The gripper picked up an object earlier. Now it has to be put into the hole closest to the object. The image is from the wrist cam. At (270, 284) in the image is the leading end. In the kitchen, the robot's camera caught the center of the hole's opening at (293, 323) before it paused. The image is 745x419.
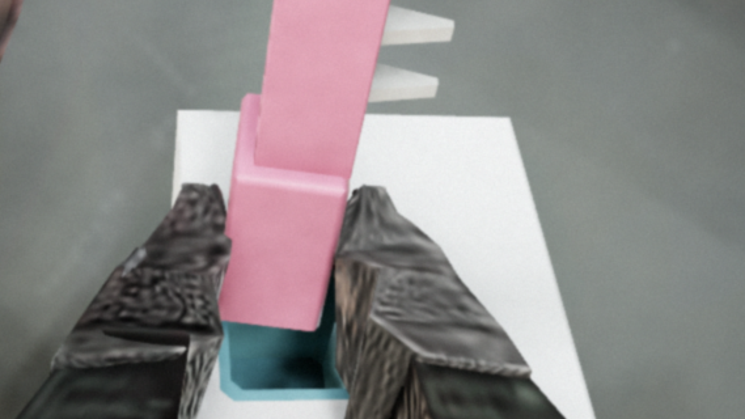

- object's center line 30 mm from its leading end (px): (302, 93)
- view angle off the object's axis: 40°
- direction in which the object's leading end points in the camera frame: [-0.12, 0.70, 0.71]
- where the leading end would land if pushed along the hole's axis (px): (267, 298)
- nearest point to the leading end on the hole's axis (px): (296, 309)
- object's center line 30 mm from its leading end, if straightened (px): (304, 113)

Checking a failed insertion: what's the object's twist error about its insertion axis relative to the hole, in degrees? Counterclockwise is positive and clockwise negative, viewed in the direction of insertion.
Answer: -9°

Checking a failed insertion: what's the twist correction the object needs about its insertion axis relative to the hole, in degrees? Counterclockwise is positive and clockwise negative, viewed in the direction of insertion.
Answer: 9°

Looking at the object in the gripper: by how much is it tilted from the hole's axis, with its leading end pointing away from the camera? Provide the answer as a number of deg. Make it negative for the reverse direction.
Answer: -5

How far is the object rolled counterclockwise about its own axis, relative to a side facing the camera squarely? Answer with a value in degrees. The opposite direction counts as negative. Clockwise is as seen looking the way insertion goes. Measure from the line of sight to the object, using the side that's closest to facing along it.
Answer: 3

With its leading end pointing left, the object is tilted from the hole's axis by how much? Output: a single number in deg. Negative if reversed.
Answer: -1

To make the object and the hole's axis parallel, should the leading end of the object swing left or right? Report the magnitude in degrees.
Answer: left, 1°

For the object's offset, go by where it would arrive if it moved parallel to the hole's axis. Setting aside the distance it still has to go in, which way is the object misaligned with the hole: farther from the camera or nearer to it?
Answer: Farther

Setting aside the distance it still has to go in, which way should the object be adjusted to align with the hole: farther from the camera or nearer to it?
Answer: Nearer

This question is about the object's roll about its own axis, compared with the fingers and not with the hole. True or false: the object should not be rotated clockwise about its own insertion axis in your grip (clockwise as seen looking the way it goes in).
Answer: True
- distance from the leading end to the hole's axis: 4.5 mm
